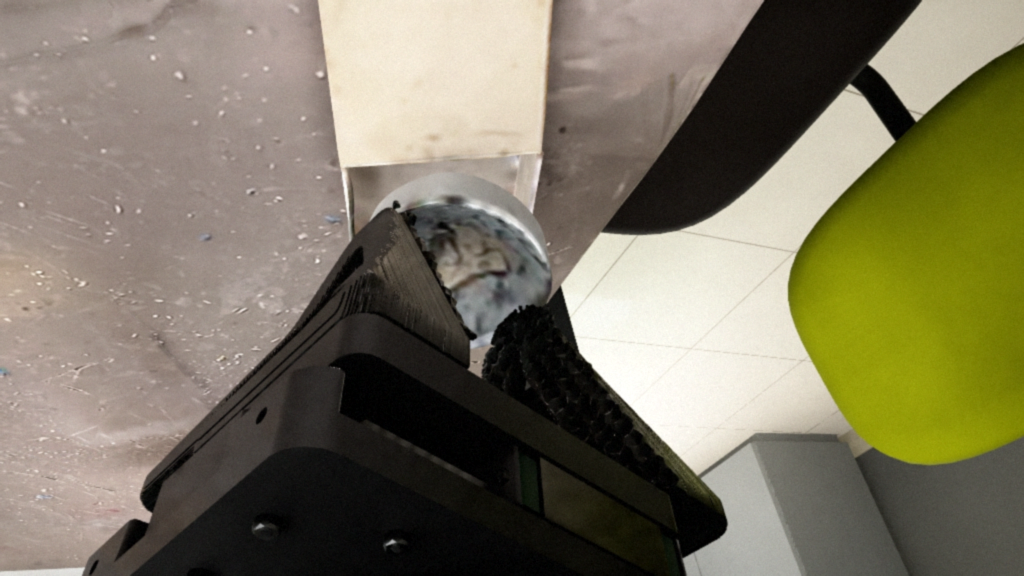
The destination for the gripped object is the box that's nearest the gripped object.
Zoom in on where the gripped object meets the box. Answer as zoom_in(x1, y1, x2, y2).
zoom_in(250, 0, 670, 420)
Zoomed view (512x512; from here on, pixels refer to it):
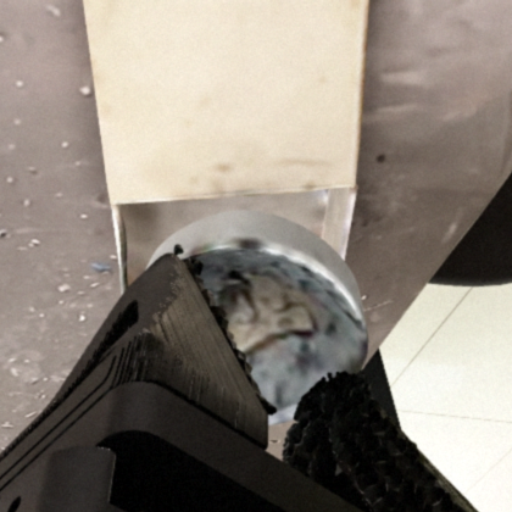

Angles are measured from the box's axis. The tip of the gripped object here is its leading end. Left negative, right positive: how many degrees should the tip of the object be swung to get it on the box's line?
-12°

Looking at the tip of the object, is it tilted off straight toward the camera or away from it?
Away

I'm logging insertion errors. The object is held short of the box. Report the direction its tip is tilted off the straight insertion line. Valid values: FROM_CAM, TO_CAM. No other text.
FROM_CAM

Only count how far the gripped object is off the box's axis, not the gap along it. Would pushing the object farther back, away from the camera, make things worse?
No

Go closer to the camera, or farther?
Farther.

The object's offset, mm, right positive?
3.8 mm

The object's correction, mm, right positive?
-3.8 mm
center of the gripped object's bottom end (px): (256, 301)
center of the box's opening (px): (234, 273)
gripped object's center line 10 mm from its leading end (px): (252, 332)
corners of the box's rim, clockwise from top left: (117, 203), (350, 187), (327, 329), (133, 348)
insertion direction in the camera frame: [-0.18, -0.81, 0.56]
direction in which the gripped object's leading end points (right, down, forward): [0.04, -0.71, 0.71]
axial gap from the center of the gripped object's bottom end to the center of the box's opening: 15.8 mm
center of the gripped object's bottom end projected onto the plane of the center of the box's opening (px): (246, 247)
